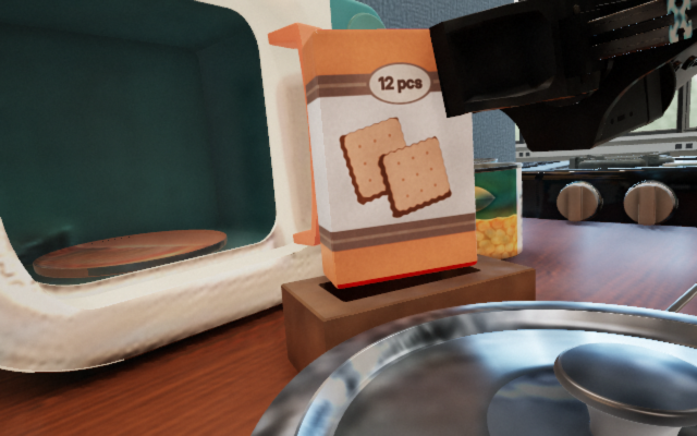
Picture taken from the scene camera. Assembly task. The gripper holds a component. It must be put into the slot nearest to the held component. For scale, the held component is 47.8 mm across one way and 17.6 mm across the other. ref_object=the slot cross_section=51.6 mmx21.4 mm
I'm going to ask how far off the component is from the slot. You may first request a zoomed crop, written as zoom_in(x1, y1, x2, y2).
zoom_in(150, 0, 520, 370)
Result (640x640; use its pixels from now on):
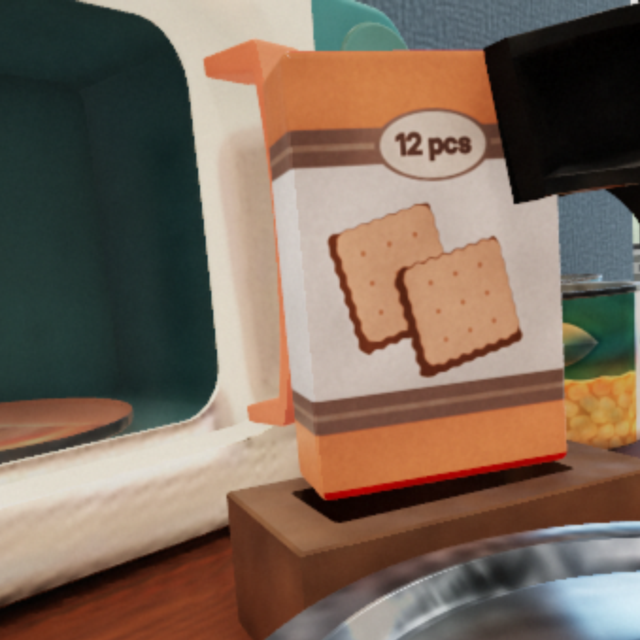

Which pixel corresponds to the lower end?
(432, 469)

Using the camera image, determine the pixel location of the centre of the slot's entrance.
(434, 480)

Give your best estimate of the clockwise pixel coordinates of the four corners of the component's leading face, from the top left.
(299, 477), (521, 440), (569, 460), (322, 504)

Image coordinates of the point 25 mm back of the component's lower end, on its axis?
(423, 337)

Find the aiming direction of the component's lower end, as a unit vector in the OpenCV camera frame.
[0.08, 0.98, 0.16]

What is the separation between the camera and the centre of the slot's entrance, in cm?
14.3 cm

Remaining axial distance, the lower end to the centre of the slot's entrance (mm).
3 mm

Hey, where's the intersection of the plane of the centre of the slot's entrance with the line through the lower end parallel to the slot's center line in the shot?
(433, 483)

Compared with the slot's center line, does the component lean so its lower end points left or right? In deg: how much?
1° right

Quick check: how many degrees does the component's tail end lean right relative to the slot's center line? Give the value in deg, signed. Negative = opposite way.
-1

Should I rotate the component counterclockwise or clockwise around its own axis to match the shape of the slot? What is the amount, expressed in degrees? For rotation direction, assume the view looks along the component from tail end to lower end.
9° counterclockwise

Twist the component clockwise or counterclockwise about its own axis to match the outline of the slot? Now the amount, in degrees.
9° counterclockwise

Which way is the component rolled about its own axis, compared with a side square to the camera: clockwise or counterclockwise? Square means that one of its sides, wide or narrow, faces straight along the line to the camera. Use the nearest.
Counterclockwise

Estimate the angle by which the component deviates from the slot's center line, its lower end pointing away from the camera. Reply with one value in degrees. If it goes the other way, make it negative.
1

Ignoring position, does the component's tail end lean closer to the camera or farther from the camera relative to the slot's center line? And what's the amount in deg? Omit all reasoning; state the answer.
1° closer

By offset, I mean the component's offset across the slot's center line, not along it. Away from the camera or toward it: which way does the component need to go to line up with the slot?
away

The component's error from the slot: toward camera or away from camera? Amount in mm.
Toward camera, 2 mm.
